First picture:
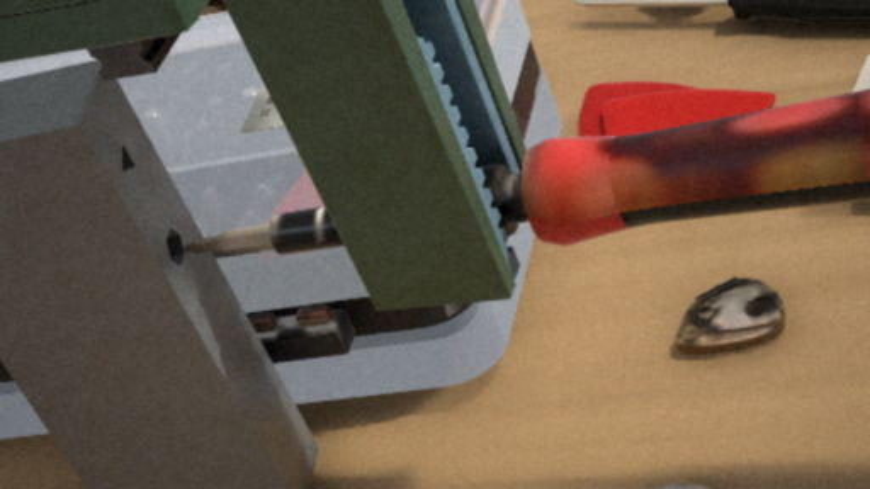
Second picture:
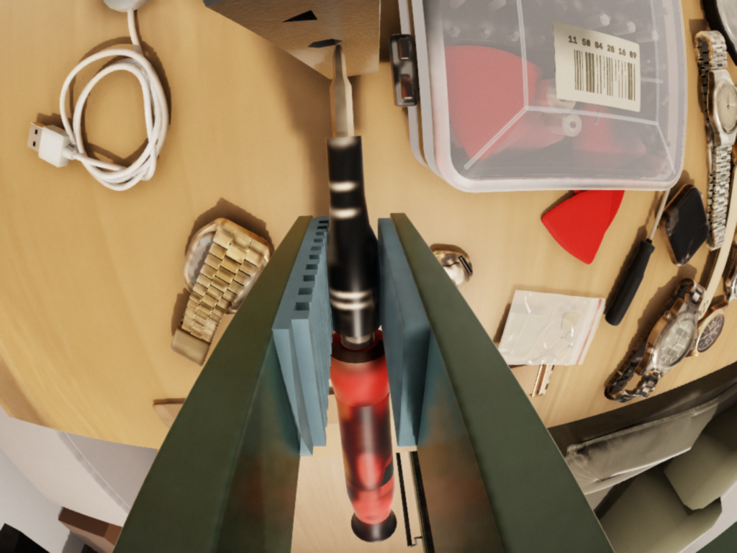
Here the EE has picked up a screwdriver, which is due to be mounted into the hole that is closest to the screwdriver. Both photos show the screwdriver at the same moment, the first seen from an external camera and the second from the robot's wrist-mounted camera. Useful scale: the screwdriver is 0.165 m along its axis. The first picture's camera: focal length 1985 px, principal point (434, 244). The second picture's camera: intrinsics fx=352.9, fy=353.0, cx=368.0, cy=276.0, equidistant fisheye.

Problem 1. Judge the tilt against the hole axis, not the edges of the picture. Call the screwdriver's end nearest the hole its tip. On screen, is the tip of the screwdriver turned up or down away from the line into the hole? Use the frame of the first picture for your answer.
up
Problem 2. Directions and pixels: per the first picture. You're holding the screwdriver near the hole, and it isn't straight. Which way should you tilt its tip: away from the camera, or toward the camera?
toward
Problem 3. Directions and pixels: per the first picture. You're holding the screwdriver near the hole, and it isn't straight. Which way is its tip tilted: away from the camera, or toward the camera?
away
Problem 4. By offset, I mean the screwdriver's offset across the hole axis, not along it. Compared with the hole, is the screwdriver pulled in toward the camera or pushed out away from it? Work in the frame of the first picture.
Pushed out
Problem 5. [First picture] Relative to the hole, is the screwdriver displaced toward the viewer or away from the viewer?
Away from the viewer
